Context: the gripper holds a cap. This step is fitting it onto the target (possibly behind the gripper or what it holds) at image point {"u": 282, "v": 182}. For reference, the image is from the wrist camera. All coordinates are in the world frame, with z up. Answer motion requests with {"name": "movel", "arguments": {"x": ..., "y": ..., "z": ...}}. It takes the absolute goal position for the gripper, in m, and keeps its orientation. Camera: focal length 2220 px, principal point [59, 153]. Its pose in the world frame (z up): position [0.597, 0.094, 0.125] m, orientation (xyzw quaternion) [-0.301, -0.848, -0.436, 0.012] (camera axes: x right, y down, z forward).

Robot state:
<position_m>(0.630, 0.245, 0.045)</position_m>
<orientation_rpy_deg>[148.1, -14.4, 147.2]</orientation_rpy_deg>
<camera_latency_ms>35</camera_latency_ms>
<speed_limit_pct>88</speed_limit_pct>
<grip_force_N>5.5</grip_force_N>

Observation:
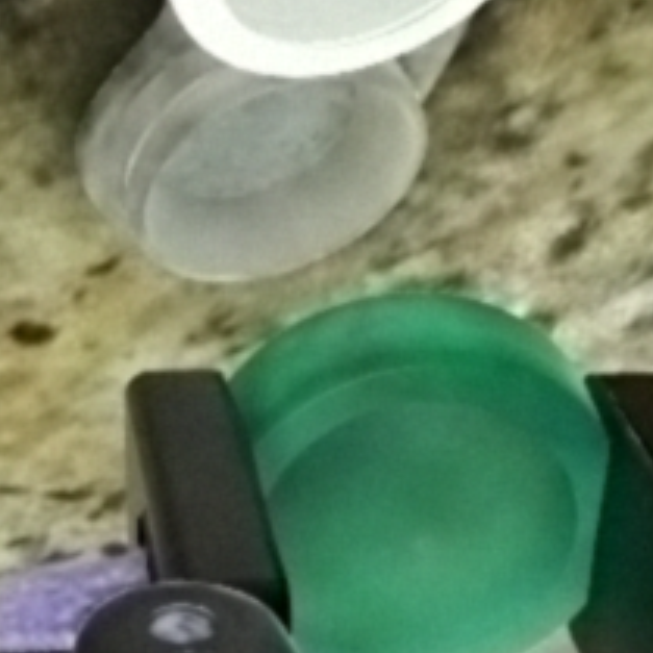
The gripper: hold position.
{"name": "movel", "arguments": {"x": 0.630, "y": 0.245, "z": 0.045}}
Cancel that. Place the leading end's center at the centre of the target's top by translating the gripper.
{"name": "movel", "arguments": {"x": 0.629, "y": 0.247, "z": 0.016}}
